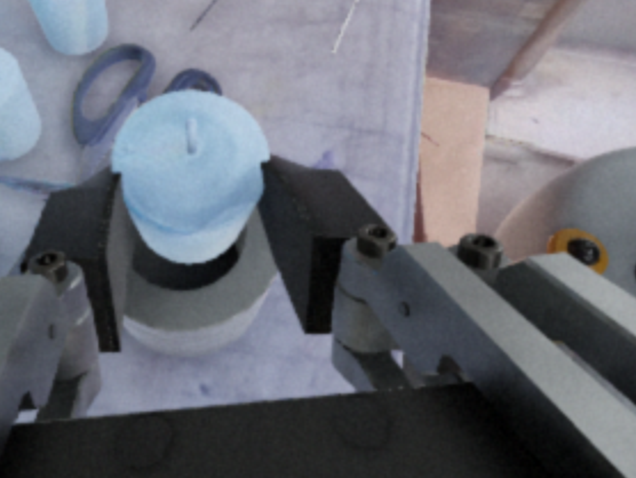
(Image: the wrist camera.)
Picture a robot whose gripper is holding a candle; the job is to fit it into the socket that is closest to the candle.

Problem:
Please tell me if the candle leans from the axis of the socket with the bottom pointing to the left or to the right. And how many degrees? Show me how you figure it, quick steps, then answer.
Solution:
Bottom at [189, 213]
50 mm back along its center line: [190, 137]
If it were straight, that would be at [185, 122]
The difference has a component of 4.6 px to the right
At about 4.52 px/mm, that's 4.6 / 4.52 = 1.0 mm
Its top leans asin(1.0 / 50) = 1° that way, so its bottom points to the left
Answer: 1° left
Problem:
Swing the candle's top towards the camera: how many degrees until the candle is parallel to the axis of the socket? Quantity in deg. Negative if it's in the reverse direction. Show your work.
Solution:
If it were straight, the candle would be seen about 24° from end-on
It's seen about 20° from end-on
Its top leans 24 - 20 = 4° nearer to the camera, so its bottom points further from the camera
Answer: -4
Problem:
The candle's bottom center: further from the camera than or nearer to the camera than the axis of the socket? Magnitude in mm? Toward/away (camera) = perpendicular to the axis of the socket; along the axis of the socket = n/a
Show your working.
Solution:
Bottom at [189, 213], socket at [182, 228]
Gap along the axis ≈ 3.6 mm
Pushed straight in, it lands at [189, 218]
Its miss has a component of 9.5 px further from the camera
Scale that way ≈ 2.86 px/mm
Offset = 9.5 / 2.86 = 3.3 mm
Answer: 3.3 mm further
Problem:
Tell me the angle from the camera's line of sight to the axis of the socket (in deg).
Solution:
22
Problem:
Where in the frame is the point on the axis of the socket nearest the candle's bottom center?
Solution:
[182, 223]
